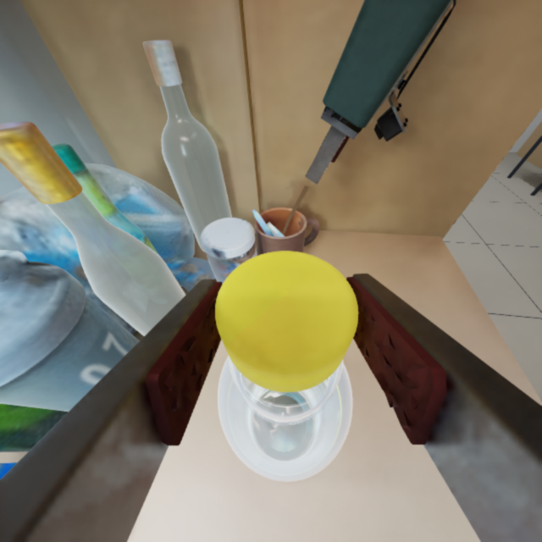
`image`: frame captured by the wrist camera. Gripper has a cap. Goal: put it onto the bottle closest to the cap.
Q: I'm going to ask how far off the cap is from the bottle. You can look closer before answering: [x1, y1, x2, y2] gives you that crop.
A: [180, 260, 410, 490]
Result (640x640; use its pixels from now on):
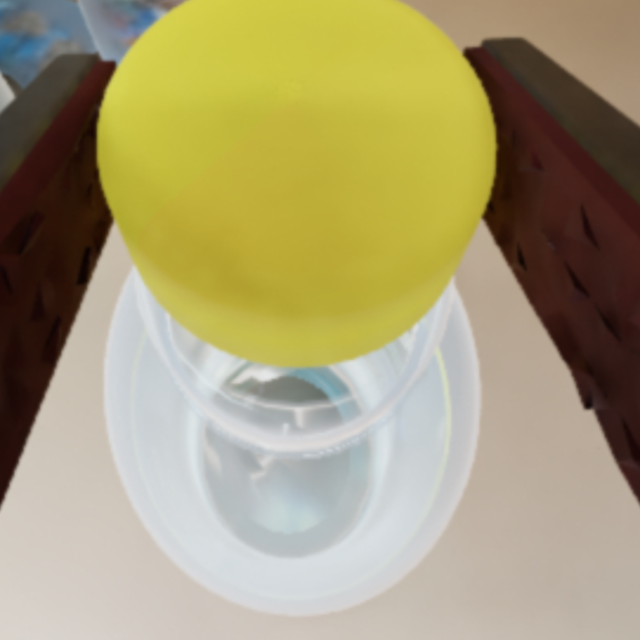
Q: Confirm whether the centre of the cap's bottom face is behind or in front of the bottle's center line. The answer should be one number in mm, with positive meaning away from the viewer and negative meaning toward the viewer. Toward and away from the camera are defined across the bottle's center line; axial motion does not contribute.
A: +6.3
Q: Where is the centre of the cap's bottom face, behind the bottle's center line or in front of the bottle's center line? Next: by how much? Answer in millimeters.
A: 6.3 mm behind
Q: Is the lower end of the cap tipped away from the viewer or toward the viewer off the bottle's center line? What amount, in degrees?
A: 1.9° toward
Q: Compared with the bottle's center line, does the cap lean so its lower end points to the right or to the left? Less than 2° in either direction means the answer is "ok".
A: ok
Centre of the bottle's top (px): (291, 241)
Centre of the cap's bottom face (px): (291, 180)
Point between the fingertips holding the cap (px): (289, 113)
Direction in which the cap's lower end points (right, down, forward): [0.04, 0.68, 0.73]
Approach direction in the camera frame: [0.04, 0.66, 0.75]
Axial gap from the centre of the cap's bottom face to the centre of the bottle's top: 3.0 mm
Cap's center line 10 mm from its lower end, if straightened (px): (292, 137)
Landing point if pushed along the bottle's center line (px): (291, 191)
